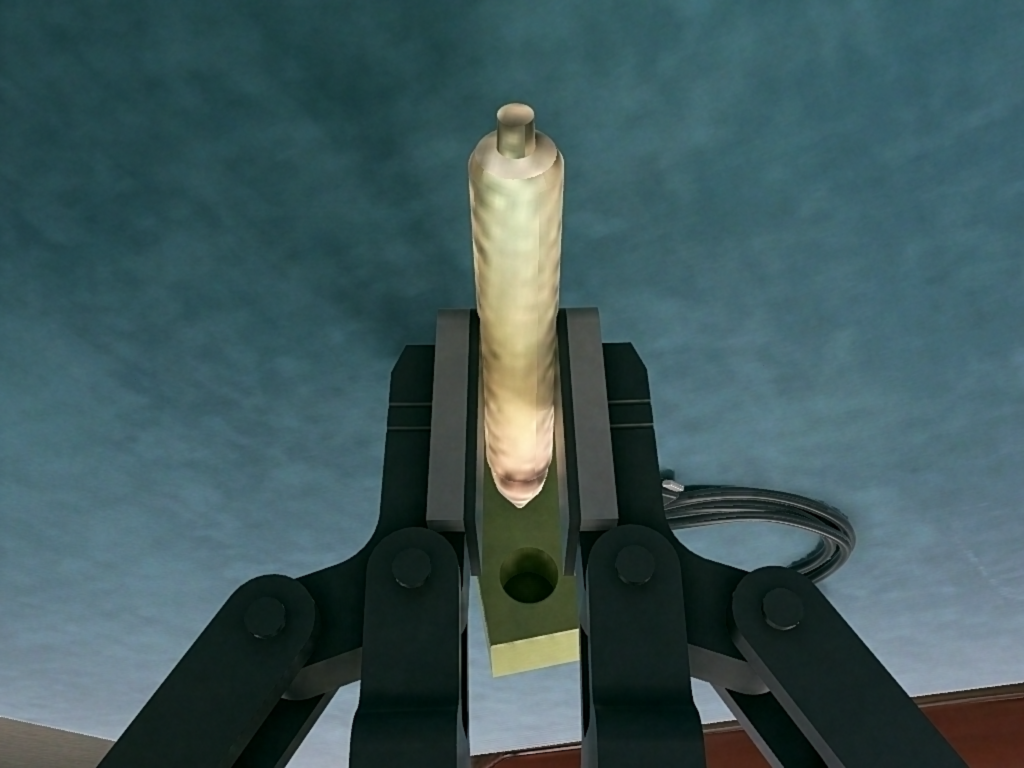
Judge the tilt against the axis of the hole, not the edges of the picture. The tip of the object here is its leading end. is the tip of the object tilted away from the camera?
no

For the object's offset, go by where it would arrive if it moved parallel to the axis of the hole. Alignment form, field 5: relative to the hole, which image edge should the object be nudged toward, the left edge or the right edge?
Right edge

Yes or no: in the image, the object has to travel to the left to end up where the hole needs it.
No

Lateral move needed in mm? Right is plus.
2.2 mm

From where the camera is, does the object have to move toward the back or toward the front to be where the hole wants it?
front

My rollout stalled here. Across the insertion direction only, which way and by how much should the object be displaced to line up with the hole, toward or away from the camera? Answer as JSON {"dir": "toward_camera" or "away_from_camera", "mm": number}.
{"dir": "toward_camera", "mm": 10.1}
